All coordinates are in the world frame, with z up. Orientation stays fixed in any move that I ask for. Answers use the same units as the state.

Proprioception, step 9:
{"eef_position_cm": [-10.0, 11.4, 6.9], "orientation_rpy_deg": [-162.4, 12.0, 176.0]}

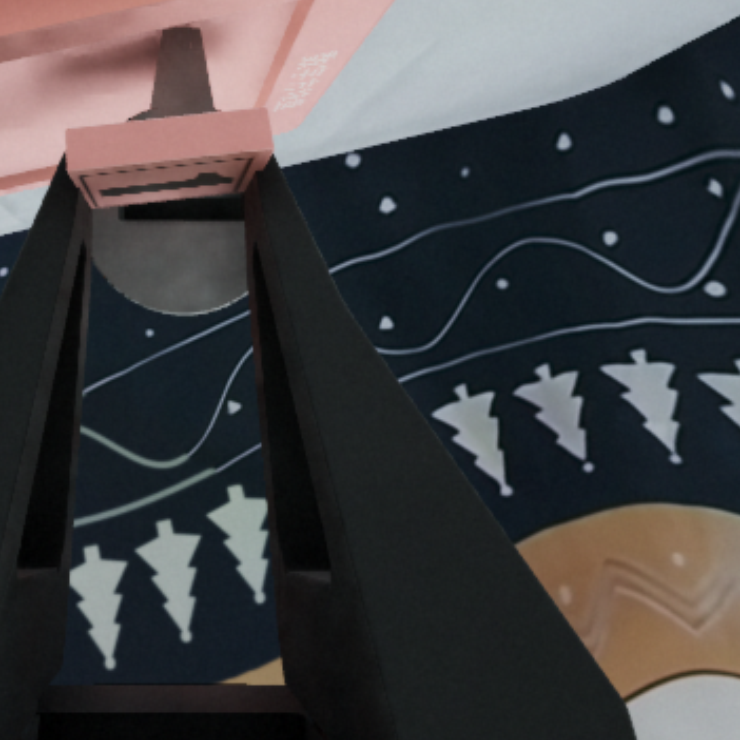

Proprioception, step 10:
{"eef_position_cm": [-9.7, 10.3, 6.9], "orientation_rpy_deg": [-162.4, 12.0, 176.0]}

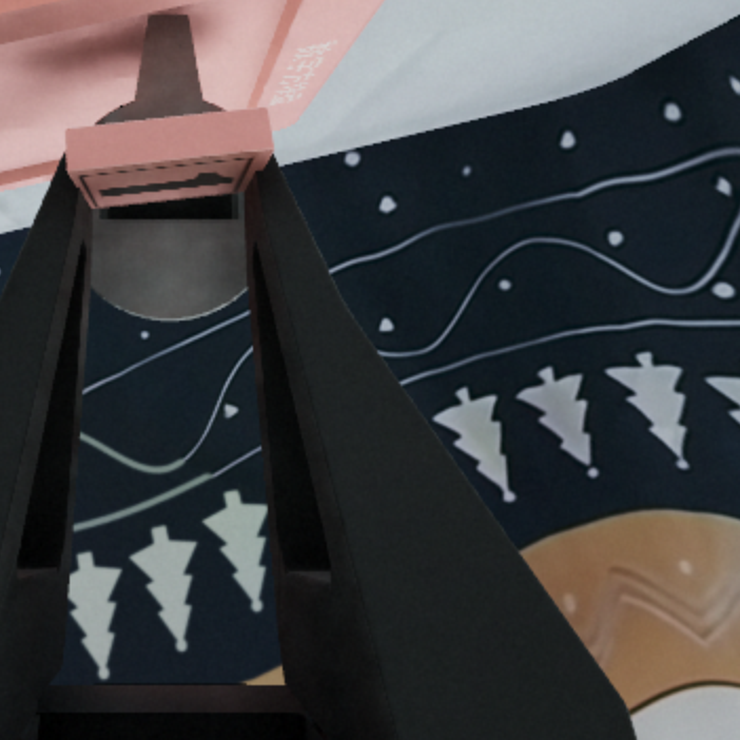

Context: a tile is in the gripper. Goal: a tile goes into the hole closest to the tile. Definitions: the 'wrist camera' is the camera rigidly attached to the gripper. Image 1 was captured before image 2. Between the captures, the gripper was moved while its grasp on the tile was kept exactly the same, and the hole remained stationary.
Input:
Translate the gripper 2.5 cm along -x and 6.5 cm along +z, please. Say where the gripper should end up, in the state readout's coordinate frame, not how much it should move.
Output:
[-12.2, 10.3, 13.4]
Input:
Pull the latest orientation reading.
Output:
[-162.4, 12.0, 176.0]
